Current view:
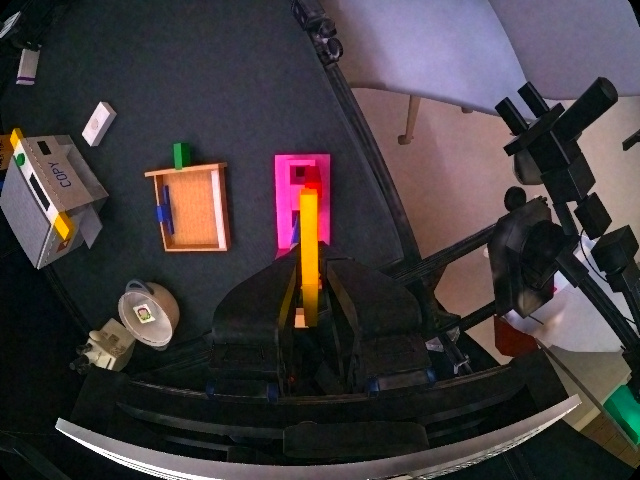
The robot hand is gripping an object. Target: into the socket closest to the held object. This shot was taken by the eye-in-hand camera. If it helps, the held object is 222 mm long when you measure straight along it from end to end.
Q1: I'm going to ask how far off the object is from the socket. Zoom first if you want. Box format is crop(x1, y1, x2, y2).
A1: crop(270, 130, 370, 230)
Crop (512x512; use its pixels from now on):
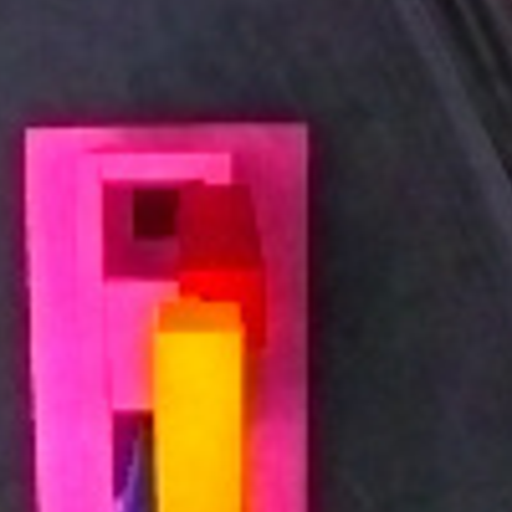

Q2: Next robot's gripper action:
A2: Swing the object's rear end 11 degrees up in the image, pivoting on its leading end. Move the object 13.1 mm left and 2.7 mm down in the image. Then guide it straight in.

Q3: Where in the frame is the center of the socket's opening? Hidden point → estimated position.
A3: (153, 231)

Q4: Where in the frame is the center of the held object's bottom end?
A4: (214, 219)

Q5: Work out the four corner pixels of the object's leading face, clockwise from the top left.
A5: (178, 185), (249, 185), (249, 252), (179, 253)

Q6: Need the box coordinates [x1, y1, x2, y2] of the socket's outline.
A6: [102, 180, 205, 282]

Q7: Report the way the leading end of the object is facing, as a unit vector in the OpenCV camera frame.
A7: [-0.05, -0.49, 0.87]

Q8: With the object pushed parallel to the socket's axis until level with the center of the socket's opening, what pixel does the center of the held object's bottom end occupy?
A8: (214, 218)

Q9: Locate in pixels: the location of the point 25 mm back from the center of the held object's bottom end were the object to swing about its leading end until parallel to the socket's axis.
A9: (214, 229)
